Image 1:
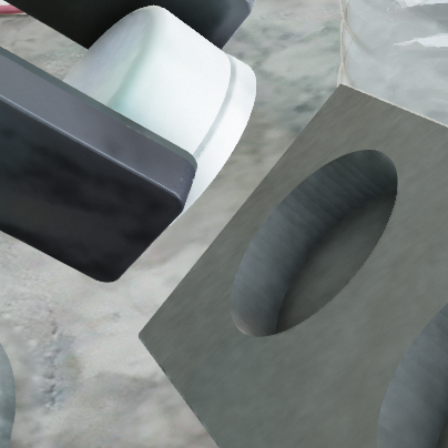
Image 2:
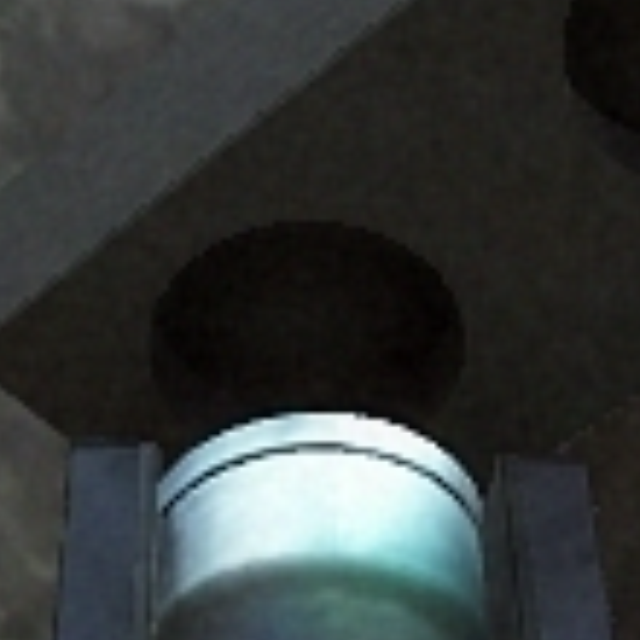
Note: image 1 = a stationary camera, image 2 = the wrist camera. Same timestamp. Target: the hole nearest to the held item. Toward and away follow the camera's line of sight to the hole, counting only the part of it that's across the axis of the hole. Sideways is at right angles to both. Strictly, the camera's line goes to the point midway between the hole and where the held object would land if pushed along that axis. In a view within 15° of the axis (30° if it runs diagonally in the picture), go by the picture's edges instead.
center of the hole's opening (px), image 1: (309, 241)
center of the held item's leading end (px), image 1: (176, 157)
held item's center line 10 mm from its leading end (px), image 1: (117, 110)
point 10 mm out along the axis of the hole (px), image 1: (256, 198)
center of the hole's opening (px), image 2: (306, 352)
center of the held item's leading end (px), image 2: (314, 539)
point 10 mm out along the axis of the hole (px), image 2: (310, 423)
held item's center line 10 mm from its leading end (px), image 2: (319, 628)
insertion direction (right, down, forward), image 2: [-0.05, -0.51, 0.86]
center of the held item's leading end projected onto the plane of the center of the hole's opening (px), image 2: (306, 378)
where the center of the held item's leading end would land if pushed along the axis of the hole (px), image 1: (292, 251)

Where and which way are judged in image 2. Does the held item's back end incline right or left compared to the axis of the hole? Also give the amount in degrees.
1° right

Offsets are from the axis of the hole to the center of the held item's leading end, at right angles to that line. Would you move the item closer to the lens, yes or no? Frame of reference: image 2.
Yes

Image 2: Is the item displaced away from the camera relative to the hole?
Yes

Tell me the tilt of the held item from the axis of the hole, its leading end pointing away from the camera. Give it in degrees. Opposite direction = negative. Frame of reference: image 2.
0
